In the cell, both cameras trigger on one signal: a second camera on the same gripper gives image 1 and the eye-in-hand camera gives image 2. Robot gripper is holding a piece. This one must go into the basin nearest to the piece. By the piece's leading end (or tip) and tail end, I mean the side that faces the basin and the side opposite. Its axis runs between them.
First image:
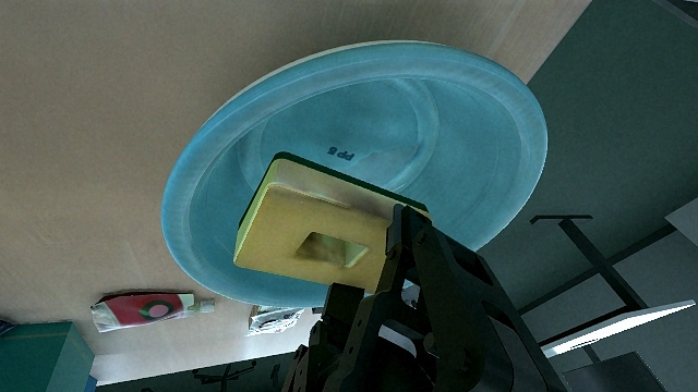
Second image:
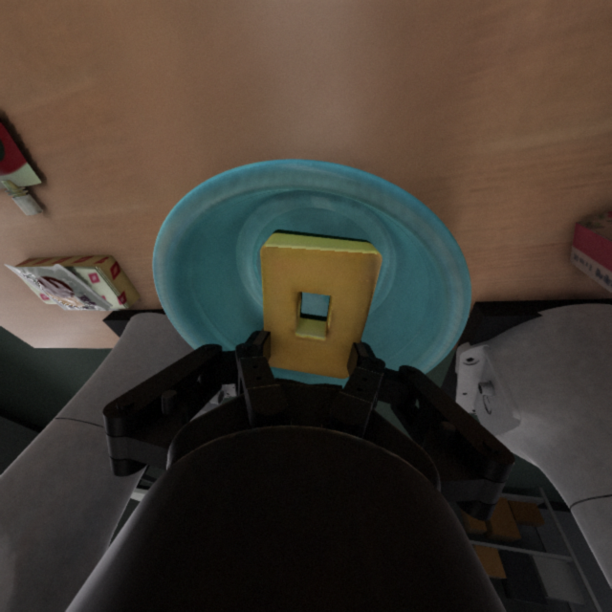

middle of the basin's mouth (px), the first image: (365, 222)
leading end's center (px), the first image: (334, 215)
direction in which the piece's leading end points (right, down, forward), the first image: [-0.10, -0.69, 0.71]
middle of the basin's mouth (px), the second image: (302, 320)
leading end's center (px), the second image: (315, 299)
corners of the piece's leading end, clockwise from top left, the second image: (272, 228), (375, 239), (348, 353), (273, 342)
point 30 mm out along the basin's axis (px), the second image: (295, 348)
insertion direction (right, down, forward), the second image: [0.15, -0.66, 0.74]
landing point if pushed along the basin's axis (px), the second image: (317, 292)
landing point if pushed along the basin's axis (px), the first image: (332, 204)
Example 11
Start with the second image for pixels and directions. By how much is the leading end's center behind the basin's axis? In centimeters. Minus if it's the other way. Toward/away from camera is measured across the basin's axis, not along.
-3.40
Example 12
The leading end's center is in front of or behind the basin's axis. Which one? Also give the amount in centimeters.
3.40 cm in front
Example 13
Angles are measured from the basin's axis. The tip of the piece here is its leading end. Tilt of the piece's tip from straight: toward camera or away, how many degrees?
Away, 8°
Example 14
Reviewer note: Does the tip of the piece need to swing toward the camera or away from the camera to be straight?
The tip needs to swing 8° toward the camera.
